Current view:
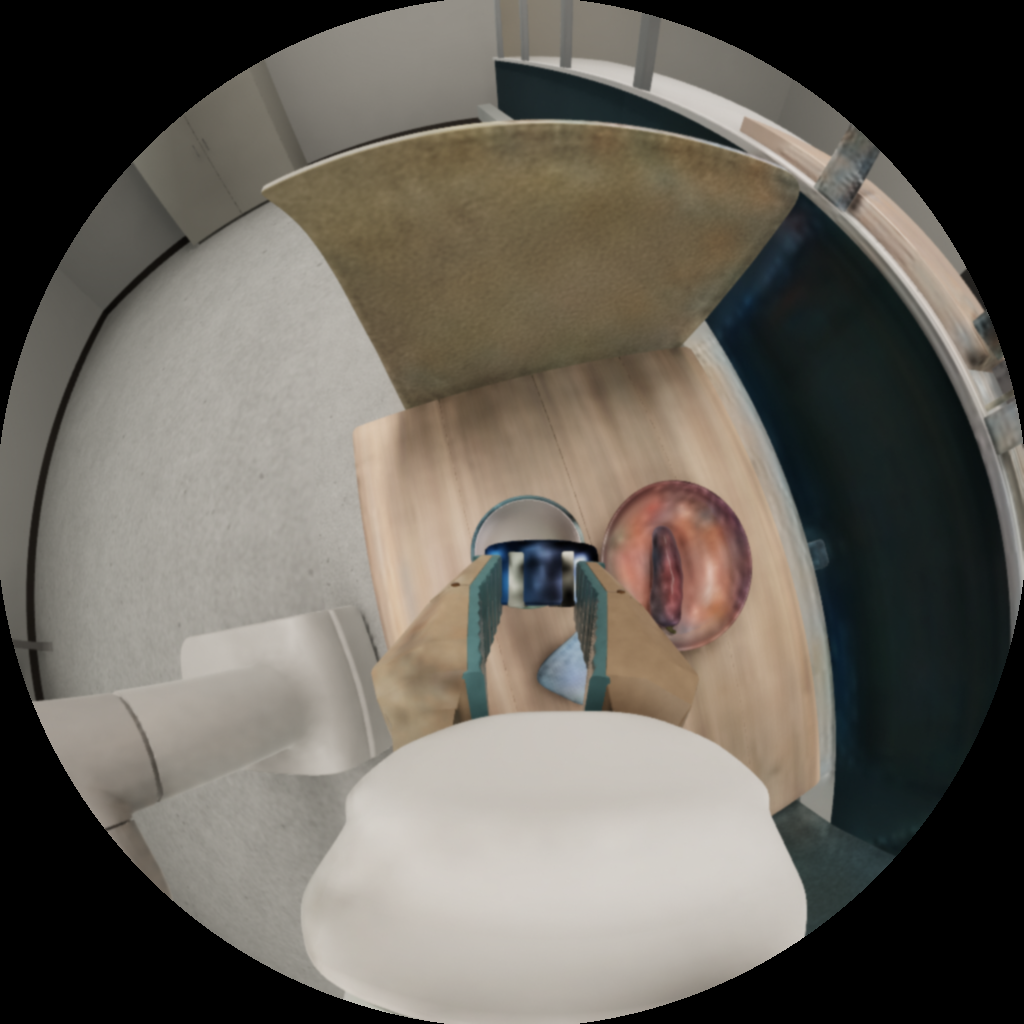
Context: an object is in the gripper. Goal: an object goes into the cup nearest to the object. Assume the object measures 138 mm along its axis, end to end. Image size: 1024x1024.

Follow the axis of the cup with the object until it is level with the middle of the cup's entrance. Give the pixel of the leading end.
[537, 588]

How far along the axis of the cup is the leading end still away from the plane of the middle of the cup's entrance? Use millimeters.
Hard to tell when looking along the axis: about 0 to 25 mm. A look from the side would help.

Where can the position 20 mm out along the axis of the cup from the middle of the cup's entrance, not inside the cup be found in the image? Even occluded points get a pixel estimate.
[528, 547]

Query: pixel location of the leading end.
[537, 587]

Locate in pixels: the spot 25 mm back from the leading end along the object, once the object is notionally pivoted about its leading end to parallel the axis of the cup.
[538, 586]

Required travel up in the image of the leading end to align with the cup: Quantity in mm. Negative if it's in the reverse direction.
34.0

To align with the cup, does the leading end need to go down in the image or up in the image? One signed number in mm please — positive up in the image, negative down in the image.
34.0

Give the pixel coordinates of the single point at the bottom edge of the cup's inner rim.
[528, 605]

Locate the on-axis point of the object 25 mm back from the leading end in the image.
[537, 586]

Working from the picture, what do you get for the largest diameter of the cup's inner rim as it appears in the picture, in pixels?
109

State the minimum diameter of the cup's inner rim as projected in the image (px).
106

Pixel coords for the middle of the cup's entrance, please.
[528, 550]
